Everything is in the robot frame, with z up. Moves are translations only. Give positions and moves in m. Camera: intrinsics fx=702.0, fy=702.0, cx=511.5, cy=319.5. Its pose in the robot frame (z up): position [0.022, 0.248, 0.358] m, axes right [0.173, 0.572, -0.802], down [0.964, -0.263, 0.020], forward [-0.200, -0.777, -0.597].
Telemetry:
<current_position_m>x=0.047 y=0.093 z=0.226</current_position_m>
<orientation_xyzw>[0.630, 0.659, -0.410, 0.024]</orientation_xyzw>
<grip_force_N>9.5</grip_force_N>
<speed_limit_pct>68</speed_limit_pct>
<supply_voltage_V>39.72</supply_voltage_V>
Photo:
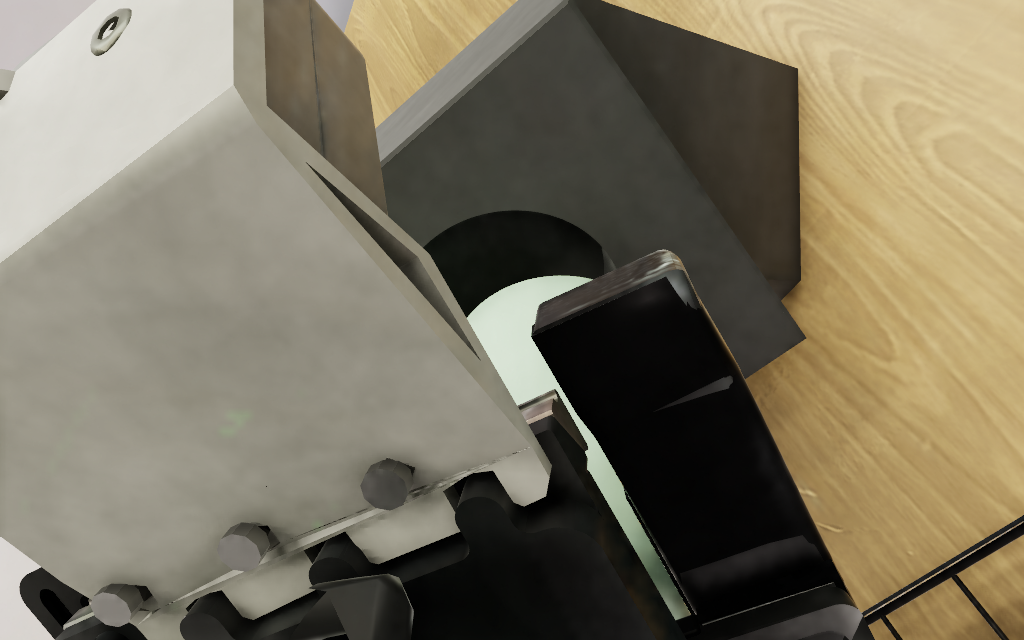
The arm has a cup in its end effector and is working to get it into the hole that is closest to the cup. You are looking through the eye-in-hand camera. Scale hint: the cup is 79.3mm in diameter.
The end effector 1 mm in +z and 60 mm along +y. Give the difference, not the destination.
x=0.000 y=0.060 z=0.001

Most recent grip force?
9.5 N

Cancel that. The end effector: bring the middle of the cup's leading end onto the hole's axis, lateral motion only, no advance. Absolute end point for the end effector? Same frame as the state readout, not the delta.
x=0.032 y=0.096 z=0.246
